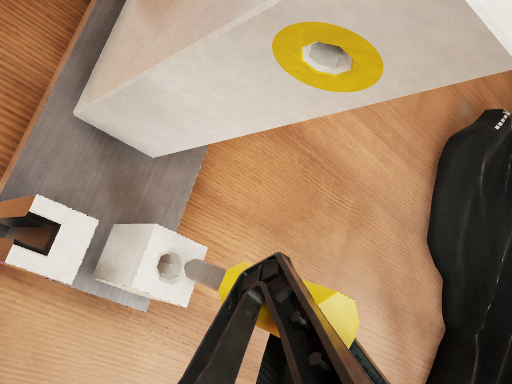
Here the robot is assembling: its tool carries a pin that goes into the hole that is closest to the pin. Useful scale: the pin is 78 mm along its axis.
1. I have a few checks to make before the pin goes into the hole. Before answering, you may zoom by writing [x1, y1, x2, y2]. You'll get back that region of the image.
[110, 210, 220, 320]
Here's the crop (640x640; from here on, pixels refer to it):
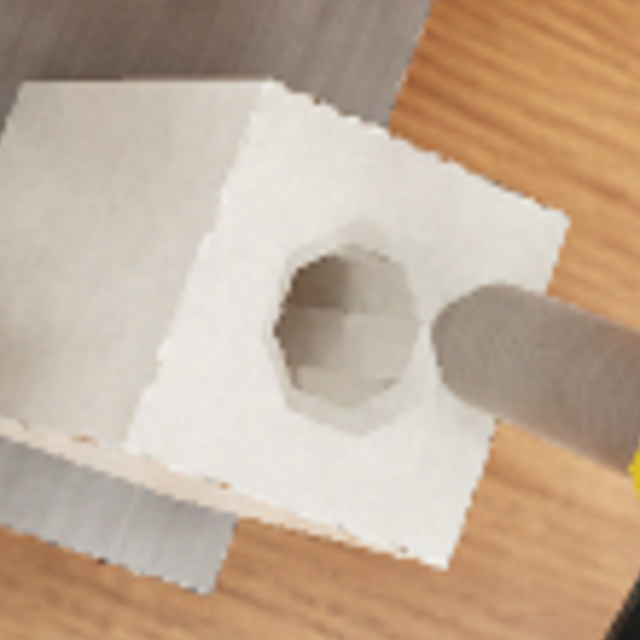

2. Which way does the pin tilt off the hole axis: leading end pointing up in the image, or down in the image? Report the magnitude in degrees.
Up, 7 degrees

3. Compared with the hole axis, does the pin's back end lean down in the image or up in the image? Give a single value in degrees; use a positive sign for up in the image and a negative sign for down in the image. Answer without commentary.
-7
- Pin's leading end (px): (457, 330)
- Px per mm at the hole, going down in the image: 16.1
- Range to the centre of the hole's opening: 18.8 cm
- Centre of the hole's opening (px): (360, 327)
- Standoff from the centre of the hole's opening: 2 mm
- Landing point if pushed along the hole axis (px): (444, 329)

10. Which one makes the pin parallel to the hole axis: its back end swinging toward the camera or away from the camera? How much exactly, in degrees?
Away, 1 degree

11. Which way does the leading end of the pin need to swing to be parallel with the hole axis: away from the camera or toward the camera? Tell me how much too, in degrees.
Toward, 1 degree

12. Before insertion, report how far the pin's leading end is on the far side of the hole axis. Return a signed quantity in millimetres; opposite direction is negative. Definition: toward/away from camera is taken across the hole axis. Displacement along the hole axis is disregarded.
6

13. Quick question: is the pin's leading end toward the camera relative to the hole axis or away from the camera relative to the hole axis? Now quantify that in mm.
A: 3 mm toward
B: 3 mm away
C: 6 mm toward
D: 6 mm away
D
